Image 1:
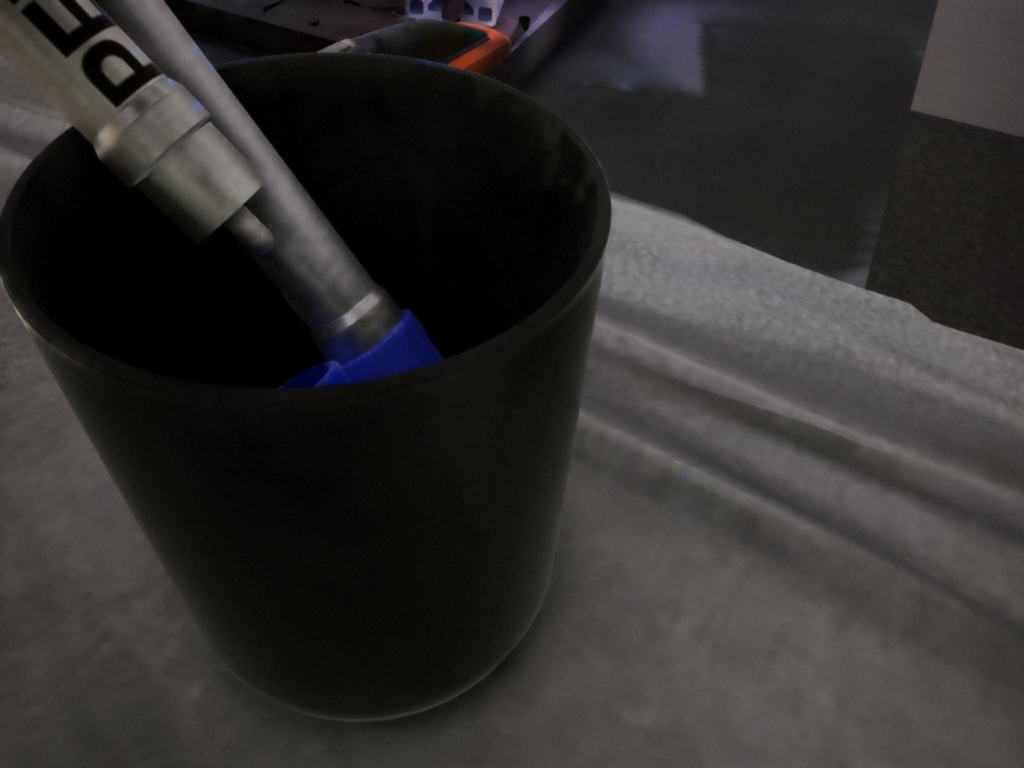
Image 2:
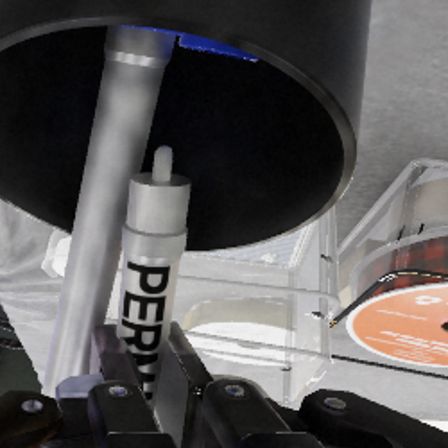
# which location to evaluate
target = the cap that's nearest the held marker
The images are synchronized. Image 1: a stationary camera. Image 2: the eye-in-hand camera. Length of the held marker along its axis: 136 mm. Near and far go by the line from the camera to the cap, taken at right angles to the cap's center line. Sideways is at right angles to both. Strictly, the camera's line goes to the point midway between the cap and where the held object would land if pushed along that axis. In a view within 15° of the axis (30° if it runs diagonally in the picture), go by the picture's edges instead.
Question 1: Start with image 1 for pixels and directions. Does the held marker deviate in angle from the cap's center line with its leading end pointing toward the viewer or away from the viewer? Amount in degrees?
Away, 1°
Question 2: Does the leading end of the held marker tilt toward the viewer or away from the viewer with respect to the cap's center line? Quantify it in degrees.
Away, 1°
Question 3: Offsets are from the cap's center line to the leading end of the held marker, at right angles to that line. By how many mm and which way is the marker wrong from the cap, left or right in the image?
10.1 mm right
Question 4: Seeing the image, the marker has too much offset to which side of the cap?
The right
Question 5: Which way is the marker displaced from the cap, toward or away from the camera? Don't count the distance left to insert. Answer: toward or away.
toward
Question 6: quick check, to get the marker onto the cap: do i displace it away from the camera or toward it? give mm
away from the camera, 5.3 mm
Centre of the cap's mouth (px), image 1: [289, 392]
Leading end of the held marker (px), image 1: [269, 251]
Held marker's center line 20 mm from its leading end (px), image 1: [164, 144]
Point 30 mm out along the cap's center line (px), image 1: [170, 231]
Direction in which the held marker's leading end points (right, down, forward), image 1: [0.62, 0.68, 0.38]
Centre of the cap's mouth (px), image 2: [217, 53]
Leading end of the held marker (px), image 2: [164, 145]
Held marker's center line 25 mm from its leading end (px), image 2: [152, 251]
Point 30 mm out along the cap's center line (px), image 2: [177, 186]
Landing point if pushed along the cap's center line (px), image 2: [193, 46]
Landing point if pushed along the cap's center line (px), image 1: [347, 361]
